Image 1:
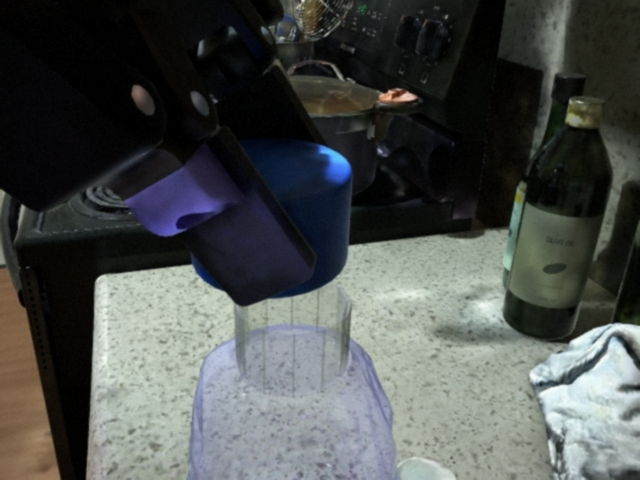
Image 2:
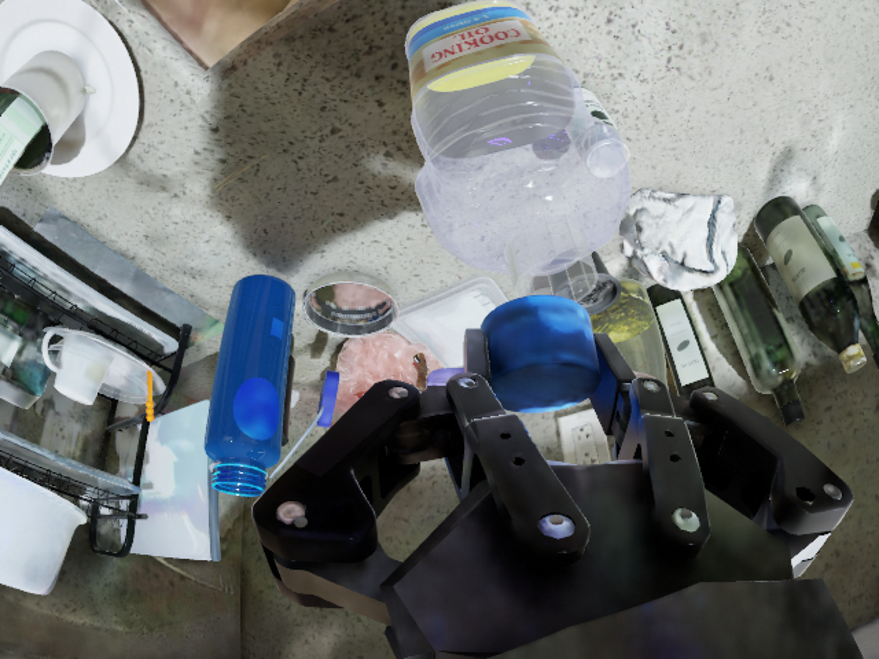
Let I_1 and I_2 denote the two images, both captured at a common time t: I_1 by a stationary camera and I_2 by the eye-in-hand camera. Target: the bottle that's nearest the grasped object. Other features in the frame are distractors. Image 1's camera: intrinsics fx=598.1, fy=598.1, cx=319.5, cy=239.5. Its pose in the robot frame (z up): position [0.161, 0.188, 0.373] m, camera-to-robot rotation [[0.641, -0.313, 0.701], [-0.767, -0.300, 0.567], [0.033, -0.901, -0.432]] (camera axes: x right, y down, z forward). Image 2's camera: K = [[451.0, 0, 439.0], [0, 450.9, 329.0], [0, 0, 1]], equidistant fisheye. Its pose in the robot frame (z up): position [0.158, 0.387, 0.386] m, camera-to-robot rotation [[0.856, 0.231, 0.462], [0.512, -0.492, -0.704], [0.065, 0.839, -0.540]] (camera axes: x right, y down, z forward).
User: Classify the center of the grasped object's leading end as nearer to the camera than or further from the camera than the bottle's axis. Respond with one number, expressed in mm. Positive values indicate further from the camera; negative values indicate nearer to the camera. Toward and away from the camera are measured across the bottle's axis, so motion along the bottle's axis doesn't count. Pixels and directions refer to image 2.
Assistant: -8

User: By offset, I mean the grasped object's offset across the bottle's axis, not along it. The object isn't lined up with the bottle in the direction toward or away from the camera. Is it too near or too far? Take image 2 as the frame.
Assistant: Too near

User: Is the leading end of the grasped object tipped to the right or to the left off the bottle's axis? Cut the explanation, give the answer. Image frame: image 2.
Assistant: right

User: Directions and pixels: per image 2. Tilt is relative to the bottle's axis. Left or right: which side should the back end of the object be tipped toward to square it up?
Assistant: Right

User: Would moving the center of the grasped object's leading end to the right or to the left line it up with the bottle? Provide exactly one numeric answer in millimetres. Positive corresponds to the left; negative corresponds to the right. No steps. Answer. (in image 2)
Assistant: -12

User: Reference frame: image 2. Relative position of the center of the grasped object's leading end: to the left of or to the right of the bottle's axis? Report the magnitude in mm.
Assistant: 12 mm left
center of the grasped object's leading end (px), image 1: (270, 256)
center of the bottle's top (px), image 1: (293, 301)
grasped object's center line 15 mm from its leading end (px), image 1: (269, 207)
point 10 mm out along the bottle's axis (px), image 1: (293, 272)
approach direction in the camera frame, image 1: [-0.03, 0.90, 0.43]
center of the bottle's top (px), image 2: (556, 284)
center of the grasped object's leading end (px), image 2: (534, 326)
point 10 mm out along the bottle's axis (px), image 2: (561, 304)
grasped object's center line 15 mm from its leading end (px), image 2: (539, 361)
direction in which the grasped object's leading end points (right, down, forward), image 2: [0.01, -0.85, 0.53]
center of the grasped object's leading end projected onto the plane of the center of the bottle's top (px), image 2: (524, 280)
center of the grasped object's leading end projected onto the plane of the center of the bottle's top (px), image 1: (270, 324)
